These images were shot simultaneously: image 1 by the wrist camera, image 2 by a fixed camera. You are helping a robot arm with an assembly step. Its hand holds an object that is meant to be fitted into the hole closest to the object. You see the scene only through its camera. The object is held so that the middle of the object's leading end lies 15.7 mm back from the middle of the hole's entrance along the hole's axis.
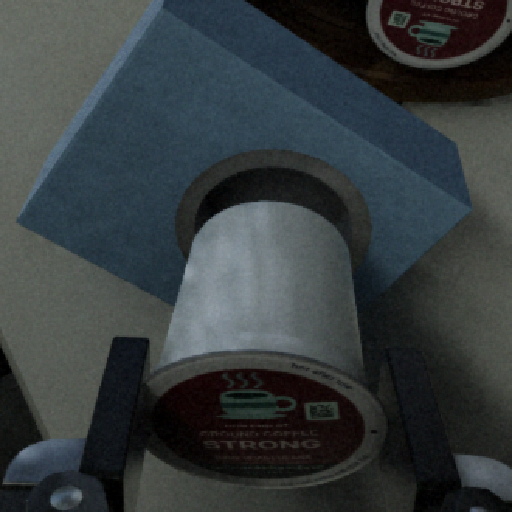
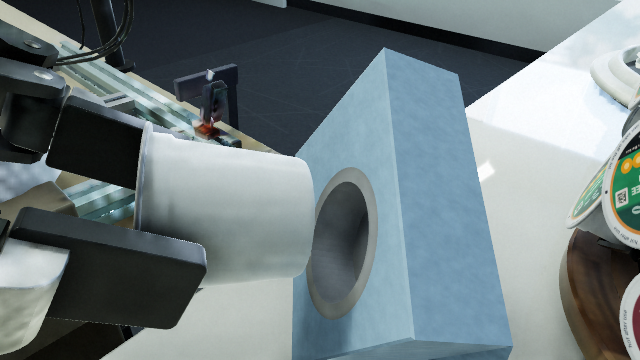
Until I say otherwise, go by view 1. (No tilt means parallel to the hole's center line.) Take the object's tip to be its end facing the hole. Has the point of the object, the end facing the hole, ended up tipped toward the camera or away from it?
Toward the camera
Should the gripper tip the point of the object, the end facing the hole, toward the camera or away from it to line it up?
Away from it
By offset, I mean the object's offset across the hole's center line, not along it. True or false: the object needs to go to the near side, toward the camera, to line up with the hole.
False
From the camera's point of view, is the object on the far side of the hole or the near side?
The near side
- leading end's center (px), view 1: (270, 252)
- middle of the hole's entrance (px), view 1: (272, 232)
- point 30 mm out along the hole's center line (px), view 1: (266, 316)
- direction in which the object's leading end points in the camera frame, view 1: [0.06, -0.69, 0.72]
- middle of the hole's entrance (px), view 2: (336, 241)
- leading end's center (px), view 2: (298, 217)
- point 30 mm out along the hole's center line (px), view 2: (247, 227)
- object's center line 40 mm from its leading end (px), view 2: (159, 213)
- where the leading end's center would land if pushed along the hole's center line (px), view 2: (344, 225)
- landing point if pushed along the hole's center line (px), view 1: (273, 211)
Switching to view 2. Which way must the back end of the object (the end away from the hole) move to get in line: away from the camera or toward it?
Toward it
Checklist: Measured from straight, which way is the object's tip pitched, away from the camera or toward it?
The tip is pitched 6° toward the camera.
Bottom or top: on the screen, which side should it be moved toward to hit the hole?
bottom
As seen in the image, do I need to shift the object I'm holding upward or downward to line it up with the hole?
downward
